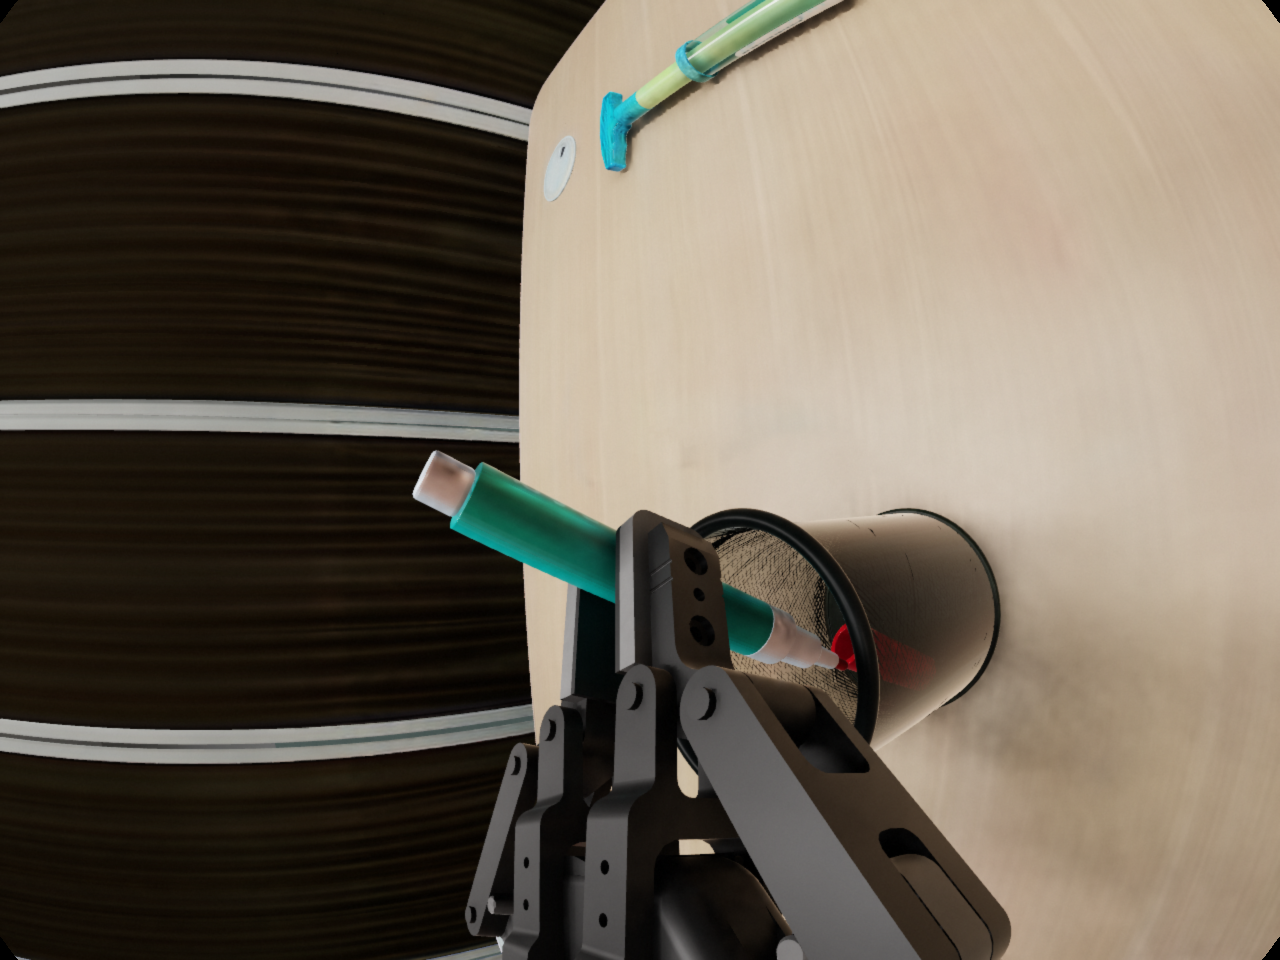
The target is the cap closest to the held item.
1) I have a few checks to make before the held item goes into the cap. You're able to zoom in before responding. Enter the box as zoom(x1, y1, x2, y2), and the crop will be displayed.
zoom(770, 600, 920, 750)
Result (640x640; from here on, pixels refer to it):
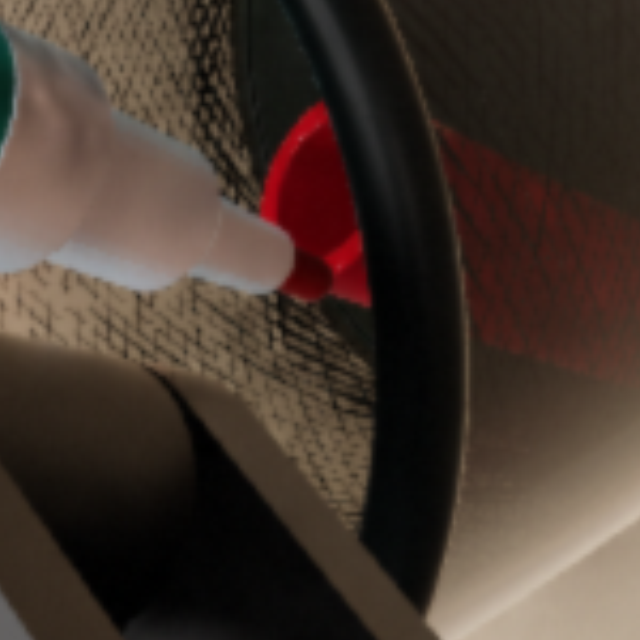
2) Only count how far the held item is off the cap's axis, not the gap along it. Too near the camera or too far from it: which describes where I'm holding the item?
Too near the camera.
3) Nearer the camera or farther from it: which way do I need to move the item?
Farther from it.
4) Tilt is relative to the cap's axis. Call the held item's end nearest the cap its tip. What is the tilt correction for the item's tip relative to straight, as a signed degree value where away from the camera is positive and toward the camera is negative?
-11.1°
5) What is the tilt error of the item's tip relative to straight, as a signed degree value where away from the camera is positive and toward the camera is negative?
+11.1°
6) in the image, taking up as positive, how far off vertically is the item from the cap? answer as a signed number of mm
-7 mm
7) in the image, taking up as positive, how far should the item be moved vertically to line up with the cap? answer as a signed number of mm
+7 mm
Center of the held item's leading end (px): (322, 283)
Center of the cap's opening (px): (326, 184)
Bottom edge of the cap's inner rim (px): (297, 255)
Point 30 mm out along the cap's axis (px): (41, 67)
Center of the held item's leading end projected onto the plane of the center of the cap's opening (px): (362, 298)
